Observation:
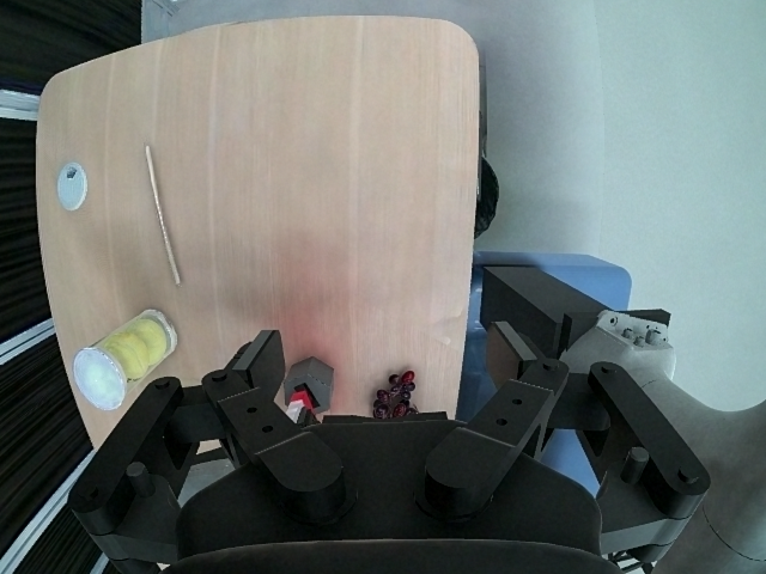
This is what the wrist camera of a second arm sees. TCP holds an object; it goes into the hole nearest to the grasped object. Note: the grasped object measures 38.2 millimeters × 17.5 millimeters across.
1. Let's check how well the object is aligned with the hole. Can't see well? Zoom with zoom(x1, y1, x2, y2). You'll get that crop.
zoom(250, 340, 370, 460)
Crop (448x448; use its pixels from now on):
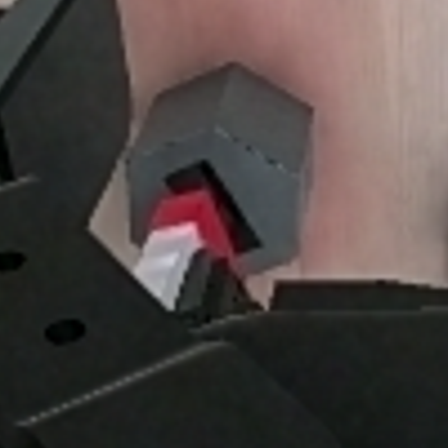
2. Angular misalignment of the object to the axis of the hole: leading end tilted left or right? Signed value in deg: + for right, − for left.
3
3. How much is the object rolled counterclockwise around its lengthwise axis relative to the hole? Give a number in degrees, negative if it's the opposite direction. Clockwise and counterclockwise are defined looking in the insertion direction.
-8
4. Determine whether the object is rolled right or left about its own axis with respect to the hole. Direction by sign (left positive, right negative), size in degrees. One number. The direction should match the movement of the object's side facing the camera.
-8
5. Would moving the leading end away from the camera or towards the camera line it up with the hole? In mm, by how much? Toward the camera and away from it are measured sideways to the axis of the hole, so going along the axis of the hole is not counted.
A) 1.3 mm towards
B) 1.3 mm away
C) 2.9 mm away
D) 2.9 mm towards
D
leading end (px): (204, 242)
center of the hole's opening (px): (212, 212)
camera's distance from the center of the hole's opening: 47.6 cm
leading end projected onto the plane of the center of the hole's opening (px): (211, 218)
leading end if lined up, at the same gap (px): (205, 235)
